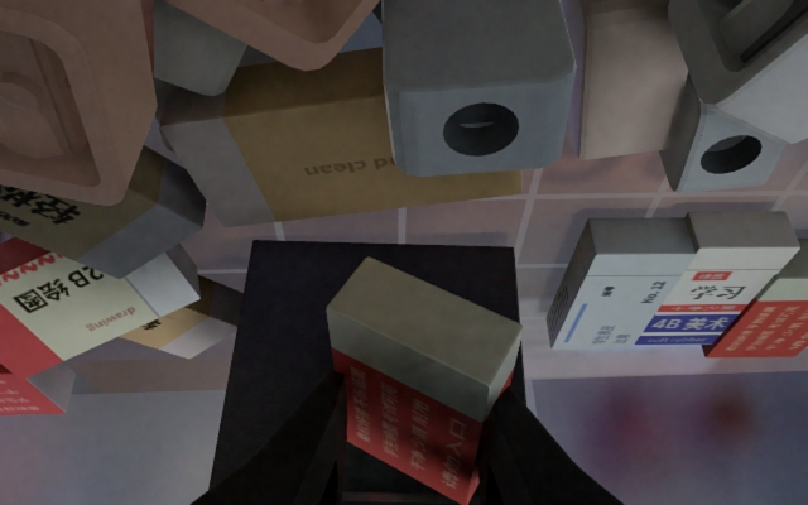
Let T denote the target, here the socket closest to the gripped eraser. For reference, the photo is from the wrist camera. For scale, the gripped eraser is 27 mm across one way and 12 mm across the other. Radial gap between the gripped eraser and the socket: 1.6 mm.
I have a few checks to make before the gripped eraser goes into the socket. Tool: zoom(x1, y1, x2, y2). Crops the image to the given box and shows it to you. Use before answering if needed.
zoom(230, 220, 500, 490)
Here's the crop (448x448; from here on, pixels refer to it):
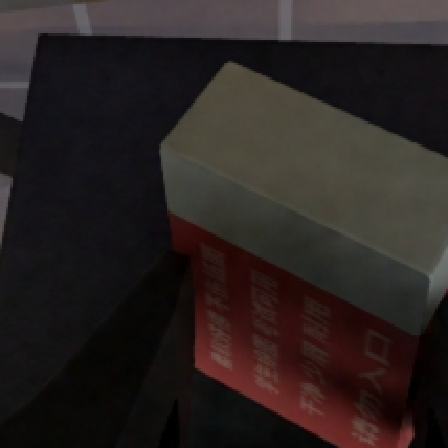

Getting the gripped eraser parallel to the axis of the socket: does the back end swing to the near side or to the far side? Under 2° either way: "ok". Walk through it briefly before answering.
Leading end at [311, 377]
30 mm back along its center line: [317, 242]
If it were straight, that would be at [321, 277]
The difference has a component of 35.2 px to the far side
At about 9.67 px/mm, that's 35.2 / 9.67 = 3.6 mm
Its back end leans asin(3.6 / 30) = 7° that way, so its leading end points to the near side
Answer: Near side

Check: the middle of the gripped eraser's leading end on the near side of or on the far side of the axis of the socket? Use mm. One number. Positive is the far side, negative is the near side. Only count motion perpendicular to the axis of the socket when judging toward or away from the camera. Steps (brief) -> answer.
Leading end at [311, 377], socket at [304, 389]
Gap along the axis ≈ 4.1 mm
Pushed straight in, it lands at [310, 388]
Its miss has a component of 1.6 px to the far side
Scale that way ≈ 8.27 px/mm
Offset = 1.6 / 8.27 = 0.2 mm
Answer: 0.2

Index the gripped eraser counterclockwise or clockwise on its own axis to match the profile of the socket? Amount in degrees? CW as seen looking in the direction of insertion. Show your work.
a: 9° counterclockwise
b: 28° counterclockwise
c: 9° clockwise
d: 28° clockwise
Across its leading end, its midline runs from [214, 325] to [415, 433]
Matched to the socket, that would run from [196, 375] to [426, 380]
So it's rolled about 28° clockwise
Answer: b

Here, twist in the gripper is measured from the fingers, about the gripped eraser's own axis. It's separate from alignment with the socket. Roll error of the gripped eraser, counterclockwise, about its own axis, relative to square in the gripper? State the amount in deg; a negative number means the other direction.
-28

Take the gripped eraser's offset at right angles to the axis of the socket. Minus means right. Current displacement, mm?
-0.8 mm

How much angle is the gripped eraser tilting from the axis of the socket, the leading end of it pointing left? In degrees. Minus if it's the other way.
-1

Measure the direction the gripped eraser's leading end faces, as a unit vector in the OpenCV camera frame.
[0.00, 0.65, 0.76]

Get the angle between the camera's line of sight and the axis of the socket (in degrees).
17°

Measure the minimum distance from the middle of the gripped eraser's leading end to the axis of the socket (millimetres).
0.8 mm
